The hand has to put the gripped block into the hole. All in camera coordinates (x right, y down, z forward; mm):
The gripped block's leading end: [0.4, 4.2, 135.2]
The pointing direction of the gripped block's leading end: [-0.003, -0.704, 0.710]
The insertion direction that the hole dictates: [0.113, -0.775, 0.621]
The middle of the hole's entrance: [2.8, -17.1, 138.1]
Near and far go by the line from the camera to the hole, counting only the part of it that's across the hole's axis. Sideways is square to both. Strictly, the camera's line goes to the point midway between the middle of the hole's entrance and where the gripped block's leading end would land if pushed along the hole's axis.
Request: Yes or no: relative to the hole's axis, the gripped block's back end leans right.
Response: Yes

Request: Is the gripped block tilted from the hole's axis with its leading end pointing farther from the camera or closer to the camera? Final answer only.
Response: Farther

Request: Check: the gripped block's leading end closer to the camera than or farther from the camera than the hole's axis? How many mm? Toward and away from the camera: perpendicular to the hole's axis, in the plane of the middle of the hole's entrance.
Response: Farther, 11.0 mm
